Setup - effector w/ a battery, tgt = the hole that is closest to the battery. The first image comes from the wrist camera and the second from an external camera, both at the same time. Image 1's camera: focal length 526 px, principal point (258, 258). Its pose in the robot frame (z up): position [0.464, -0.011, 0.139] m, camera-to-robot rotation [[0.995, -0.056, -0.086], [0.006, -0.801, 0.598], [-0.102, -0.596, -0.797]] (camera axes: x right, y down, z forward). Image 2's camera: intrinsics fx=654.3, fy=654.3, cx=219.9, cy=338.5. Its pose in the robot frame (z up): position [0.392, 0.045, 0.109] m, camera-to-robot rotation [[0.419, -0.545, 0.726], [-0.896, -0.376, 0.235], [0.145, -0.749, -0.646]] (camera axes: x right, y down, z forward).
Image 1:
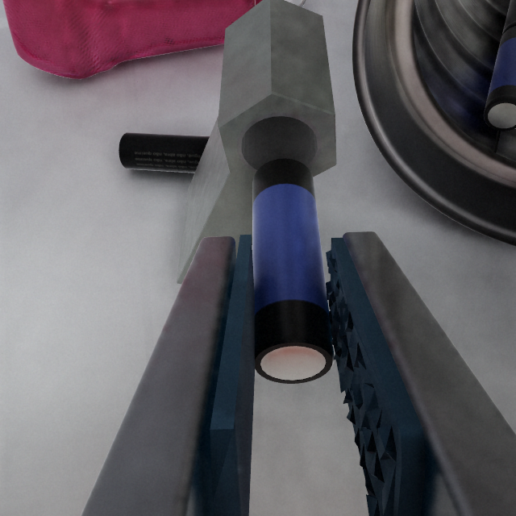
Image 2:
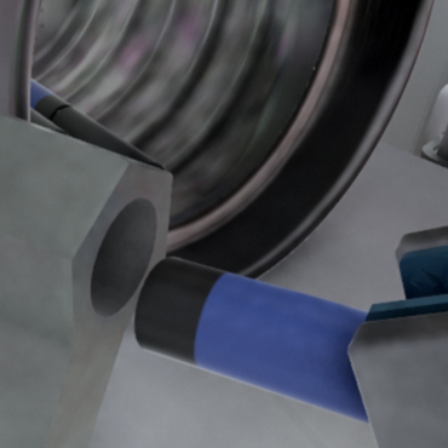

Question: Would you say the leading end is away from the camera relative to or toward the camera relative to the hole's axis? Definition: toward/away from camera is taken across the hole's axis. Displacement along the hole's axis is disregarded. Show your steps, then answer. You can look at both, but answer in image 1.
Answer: Image 1: leading end at (282, 177), hole at (279, 147)
Image 2: leading end at (148, 300), hole at (125, 258)
Let g be the gap along the axis, d the offset away from image 1's camera, and s the offset to the right in image 1
s ≈ 0.6 mm
In image 1 it looks 7.0 mm out along the axis: 0.66 g + 0.75 d = 7.0
In image 2 it looks 4.4 mm across the axis (down is positive): 0.81 d - 0.58 s = 4.4
Solving: g = 3.9 mm, d = 5.9 mm
Answer: Away
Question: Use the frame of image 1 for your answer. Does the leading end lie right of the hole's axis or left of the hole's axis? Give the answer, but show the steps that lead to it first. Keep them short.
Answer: Leading end at (282, 177), hole at (279, 147)
Gap along the axis ≈ 4.0 mm
Pushed straight in, it lands at (282, 166)
Its miss has a component of 2.6 px right
Scale that way ≈ 4.24 px/mm
Offset = 2.6 / 4.24 = 0.6 mm
Answer: Right
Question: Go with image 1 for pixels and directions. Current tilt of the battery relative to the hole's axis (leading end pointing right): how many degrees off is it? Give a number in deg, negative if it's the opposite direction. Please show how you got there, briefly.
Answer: Leading end at (282, 177)
50 mm back along its center line: (293, 362)
If it were straight, that would be at (288, 376)
The difference has a component of 4.4 px right
At about 5.71 px/mm, that's 4.4 / 5.71 = 0.8 mm
Its rear end leans asin(0.8 / 50) = 1° that way, so its leading end points left
Answer: -1
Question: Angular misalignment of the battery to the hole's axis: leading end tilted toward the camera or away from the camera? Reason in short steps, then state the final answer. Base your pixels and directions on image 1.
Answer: Leading end at (282, 177)
50 mm back along its center line: (293, 362)
If it were straight, that would be at (288, 376)
The difference has a component of 12.3 px toward the camera
At about 2.44 px/mm, that's 12.3 / 2.44 = 5.0 mm
Its rear end leans asin(5.0 / 50) = 6° that way, so its leading end points away from the camera
Answer: Away
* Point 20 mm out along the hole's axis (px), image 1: (281, 212)
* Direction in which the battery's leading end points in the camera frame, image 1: [0.00, -0.74, 0.68]
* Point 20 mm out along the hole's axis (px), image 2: (254, 310)
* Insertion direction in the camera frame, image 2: [-0.90, -0.38, 0.23]
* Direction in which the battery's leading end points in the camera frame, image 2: [-0.91, -0.29, 0.28]
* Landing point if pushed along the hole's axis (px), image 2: (124, 290)
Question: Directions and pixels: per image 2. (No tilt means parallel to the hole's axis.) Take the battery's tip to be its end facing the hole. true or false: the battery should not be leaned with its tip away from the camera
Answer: true
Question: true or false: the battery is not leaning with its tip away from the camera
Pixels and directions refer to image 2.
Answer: false
